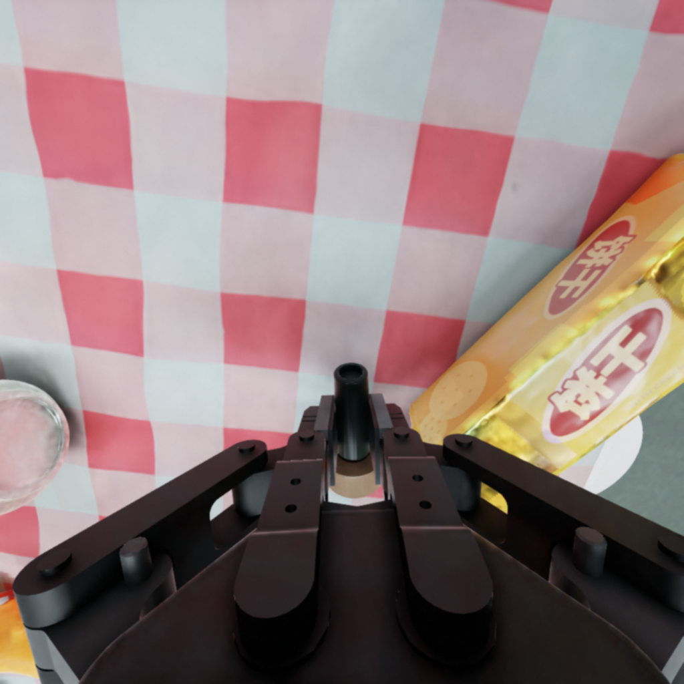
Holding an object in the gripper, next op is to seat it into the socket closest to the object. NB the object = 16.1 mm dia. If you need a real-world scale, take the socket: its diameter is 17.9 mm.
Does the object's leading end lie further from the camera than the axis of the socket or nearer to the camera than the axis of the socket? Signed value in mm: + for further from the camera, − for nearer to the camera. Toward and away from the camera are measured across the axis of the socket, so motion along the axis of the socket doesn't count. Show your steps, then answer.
Leading end at (353, 446), socket at (353, 446)
Gap along the axis ≈ 6.4 mm
Pushed straight in, it lands at (353, 454)
Its miss has a component of 8.2 px nearer to the camera
Scale that way ≈ 1.76 px/mm
Offset = 8.2 / 1.76 = 4.7 mm
=> -4.7
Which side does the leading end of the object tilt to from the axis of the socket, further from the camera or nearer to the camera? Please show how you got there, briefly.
If it were straight, the object would be seen about 36° from end-on
It's seen about 41° from end-on
Its tail end leans 41 - 36 = 5° further from the camera, so its leading end points nearer to the camera
=> Nearer
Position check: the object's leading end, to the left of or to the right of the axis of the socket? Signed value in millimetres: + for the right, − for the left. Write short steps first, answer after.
Leading end at (353, 446), socket at (353, 446)
Gap along the axis ≈ 6.4 mm
Pushed straight in, it lands at (353, 454)
Its miss has a component of 0.4 px to the right
Scale that way ≈ 2.06 px/mm
Offset = 0.4 / 2.06 = 0.2 mm
=> +0.2
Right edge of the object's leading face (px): (370, 445)
